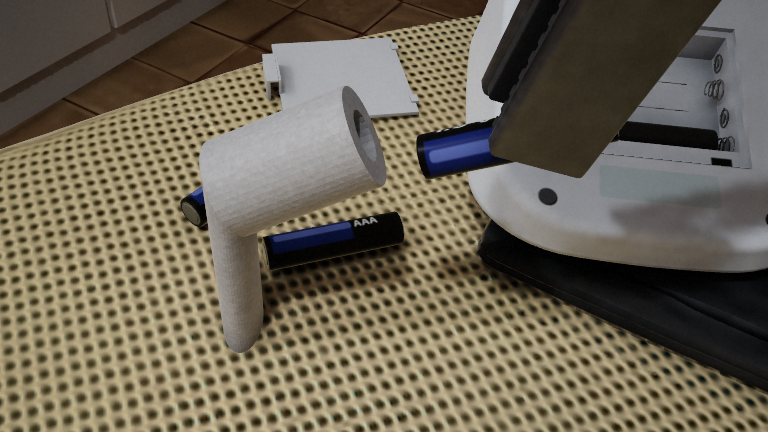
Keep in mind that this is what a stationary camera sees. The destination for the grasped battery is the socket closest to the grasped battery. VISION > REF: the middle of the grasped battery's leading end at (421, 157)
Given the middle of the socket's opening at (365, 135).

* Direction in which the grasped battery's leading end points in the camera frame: [-0.94, 0.18, 0.28]
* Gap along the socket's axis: 10.4 mm
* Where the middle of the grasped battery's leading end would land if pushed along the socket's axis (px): (379, 173)

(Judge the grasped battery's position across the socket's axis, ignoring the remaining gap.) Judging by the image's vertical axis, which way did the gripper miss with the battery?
Down

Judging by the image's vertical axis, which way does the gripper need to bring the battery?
Up

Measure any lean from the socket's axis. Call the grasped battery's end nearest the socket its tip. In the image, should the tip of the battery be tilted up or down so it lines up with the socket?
down

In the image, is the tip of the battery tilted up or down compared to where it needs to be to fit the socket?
up
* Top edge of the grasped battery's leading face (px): (416, 135)
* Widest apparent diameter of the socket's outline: 55 px
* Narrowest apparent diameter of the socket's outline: 13 px
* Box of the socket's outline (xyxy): [353, 109, 376, 161]

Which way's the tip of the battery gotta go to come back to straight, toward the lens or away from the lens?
Toward
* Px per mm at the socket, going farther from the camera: 1.0
